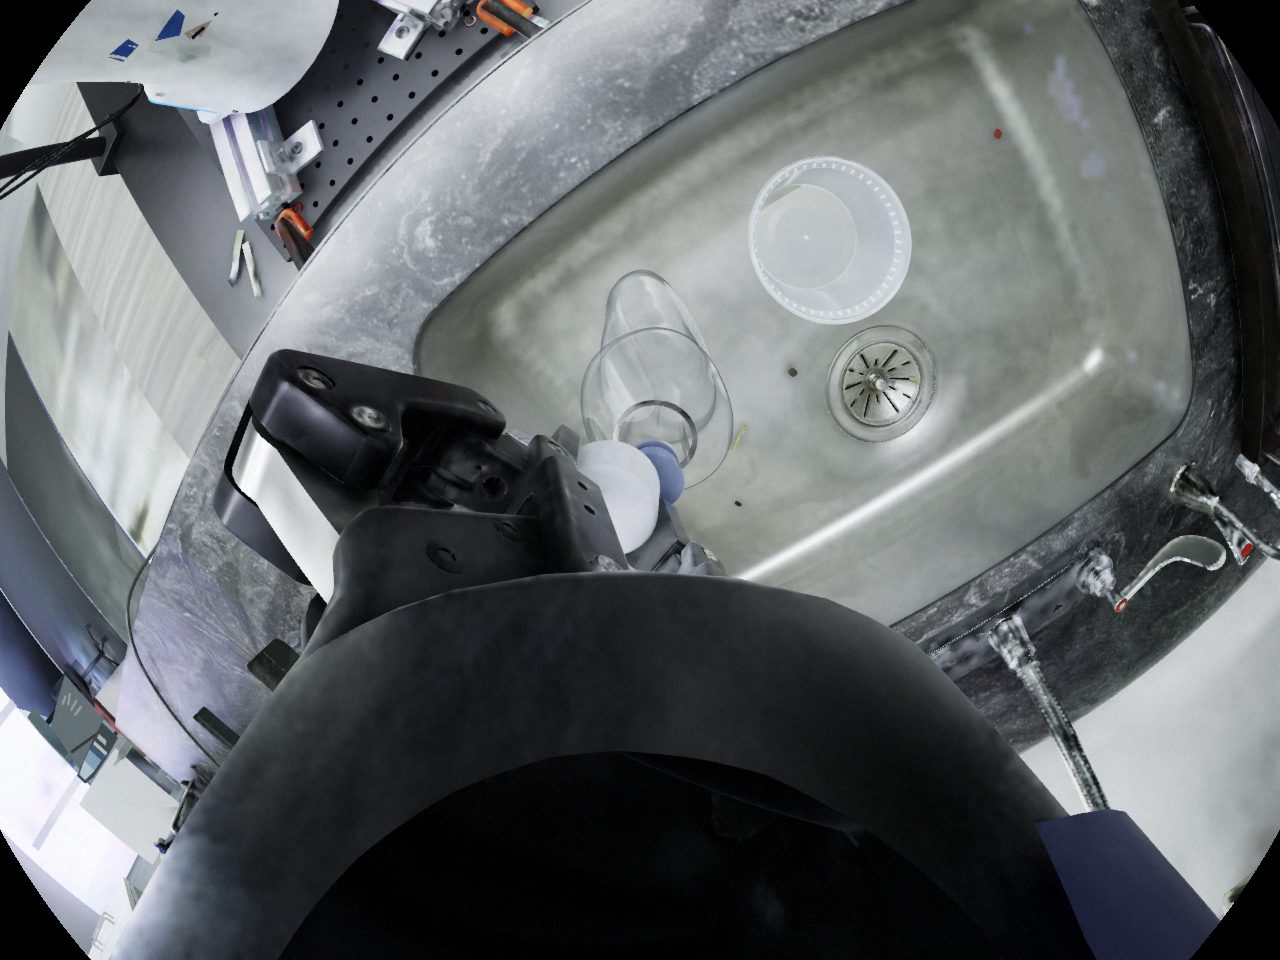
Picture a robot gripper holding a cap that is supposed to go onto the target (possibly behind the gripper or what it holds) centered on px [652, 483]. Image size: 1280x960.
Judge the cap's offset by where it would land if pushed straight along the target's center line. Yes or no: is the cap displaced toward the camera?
No
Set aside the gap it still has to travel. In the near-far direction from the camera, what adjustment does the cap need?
Move it nearer the camera.
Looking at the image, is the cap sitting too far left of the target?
Yes
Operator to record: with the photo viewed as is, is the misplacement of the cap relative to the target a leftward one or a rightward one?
Leftward
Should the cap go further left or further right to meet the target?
right
